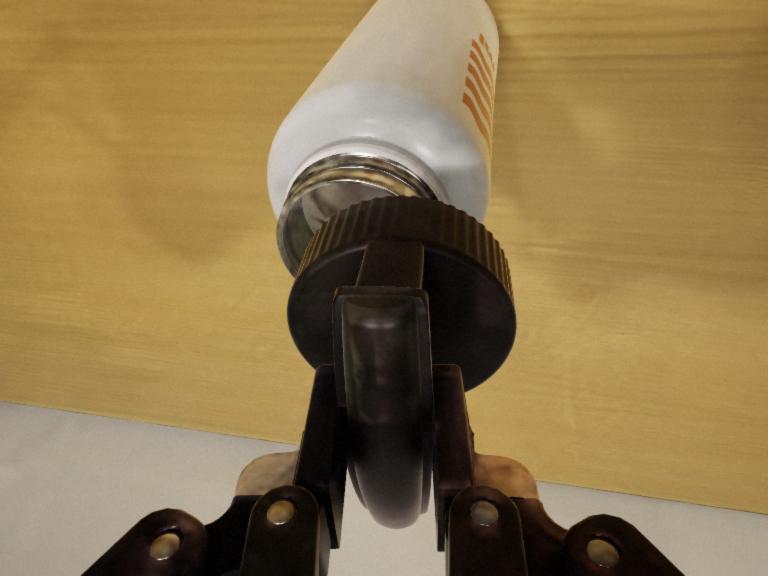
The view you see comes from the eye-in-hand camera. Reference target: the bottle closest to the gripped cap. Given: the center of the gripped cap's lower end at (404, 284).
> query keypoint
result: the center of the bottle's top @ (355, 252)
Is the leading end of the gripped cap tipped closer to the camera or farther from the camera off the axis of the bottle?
farther

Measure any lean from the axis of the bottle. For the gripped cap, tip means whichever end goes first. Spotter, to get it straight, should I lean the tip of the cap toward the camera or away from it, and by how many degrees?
Toward the camera, 2°

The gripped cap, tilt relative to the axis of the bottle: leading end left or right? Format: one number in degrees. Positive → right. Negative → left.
-5

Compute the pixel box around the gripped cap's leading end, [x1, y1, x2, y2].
[303, 193, 509, 354]

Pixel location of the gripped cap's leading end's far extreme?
(380, 350)

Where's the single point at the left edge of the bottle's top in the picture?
(275, 227)

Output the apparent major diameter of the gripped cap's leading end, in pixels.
208

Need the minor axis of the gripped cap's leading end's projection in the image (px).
159

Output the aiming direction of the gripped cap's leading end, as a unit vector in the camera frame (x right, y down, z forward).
[0.10, -0.65, 0.76]

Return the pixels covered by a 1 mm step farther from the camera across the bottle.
2.2

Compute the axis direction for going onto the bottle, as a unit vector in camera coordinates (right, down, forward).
[0.18, -0.65, 0.74]

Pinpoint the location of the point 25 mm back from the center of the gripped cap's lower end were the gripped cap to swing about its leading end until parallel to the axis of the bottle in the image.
(391, 338)

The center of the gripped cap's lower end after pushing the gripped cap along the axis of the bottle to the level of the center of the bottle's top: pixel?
(410, 260)
